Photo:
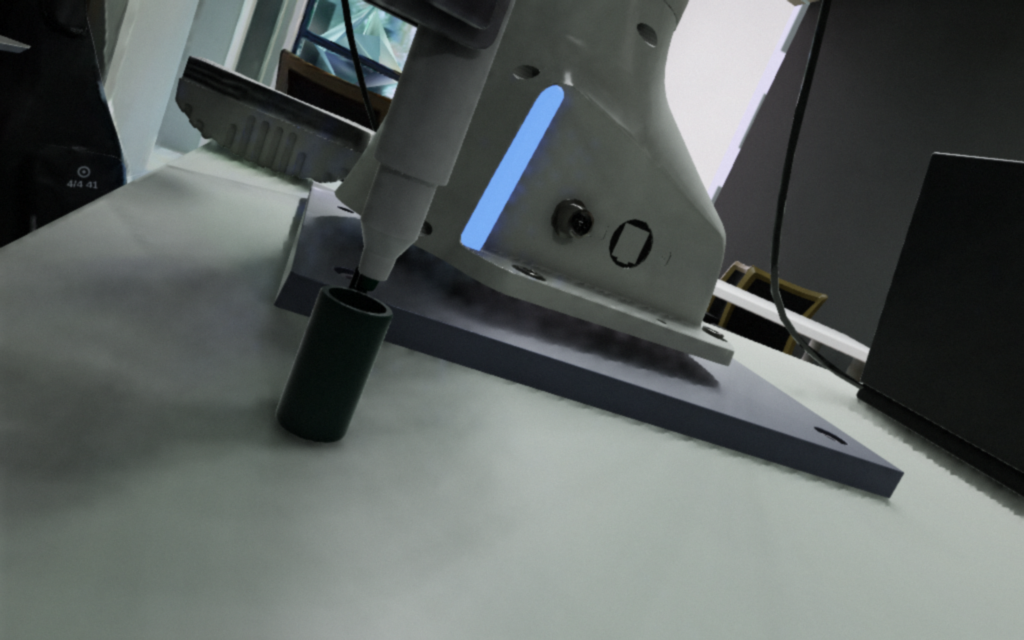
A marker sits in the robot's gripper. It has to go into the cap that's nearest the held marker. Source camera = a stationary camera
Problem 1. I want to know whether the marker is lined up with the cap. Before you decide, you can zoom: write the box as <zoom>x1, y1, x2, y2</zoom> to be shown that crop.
<zoom>290, 160, 460, 330</zoom>
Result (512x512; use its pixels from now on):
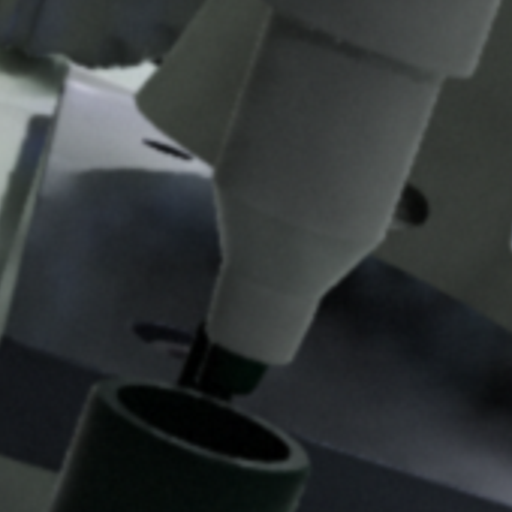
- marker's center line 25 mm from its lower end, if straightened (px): (345, 93)

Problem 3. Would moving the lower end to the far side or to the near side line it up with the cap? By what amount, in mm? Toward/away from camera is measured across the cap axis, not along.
near side, 4.0 mm

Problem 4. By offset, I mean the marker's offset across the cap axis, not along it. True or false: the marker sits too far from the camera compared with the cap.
True
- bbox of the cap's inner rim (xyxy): [115, 386, 290, 463]
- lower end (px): (231, 392)

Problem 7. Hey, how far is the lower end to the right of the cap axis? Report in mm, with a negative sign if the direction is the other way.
1.1

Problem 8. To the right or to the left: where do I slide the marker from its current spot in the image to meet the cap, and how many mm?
To the left, 1.1 mm

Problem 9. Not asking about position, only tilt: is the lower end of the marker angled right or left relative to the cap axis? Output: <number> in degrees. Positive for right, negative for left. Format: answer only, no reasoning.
0.9

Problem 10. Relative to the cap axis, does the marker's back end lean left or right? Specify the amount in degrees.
left, 0.9 degrees
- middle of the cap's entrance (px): (204, 424)
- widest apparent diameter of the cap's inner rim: 186 px
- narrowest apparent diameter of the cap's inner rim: 45 px
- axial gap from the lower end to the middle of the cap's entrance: 2.2 mm
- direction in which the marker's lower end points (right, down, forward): [-0.38, 0.88, 0.27]
